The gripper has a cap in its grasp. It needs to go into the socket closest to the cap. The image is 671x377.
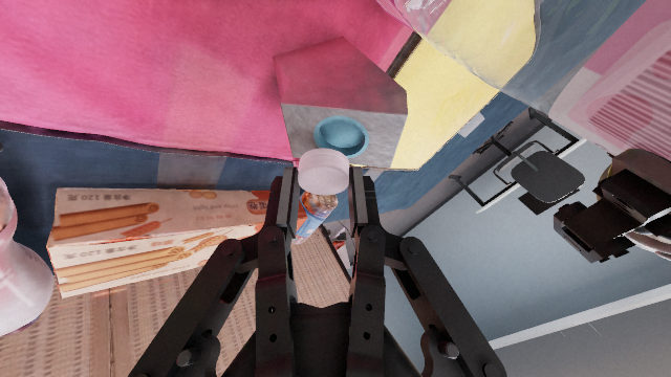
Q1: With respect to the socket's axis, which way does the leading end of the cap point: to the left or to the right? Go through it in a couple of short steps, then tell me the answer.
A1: Leading end at [324, 164]
10 mm back along its center line: [323, 177]
If it were straight, that would be at [321, 176]
The difference has a component of 2.3 px to the right
At about 1.59 px/mm, that's 2.3 / 1.59 = 1.4 mm
Its rear end leans asin(1.4 / 10) = 8° that way, so its leading end points to the left
Answer: left

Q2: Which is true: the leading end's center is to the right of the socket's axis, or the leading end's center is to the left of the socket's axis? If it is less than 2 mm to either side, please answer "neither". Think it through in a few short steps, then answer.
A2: Leading end at [324, 164], socket at [340, 139]
Gap along the axis ≈ 23.3 mm
Pushed straight in, it lands at [330, 139]
Its miss has a component of 10.5 px to the left
Scale that way ≈ 1.41 px/mm
Offset = 10.5 / 1.41 = 7.4 mm
Answer: left

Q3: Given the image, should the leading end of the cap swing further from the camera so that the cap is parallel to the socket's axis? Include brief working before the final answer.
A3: If it were straight, the cap would be seen about 50° from end-on
It's seen about 54° from end-on
Its rear end leans 54 - 50 = 4° further from the camera, so its leading end points nearer to the camera
Answer: yes

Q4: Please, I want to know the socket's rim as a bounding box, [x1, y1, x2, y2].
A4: [317, 119, 365, 155]
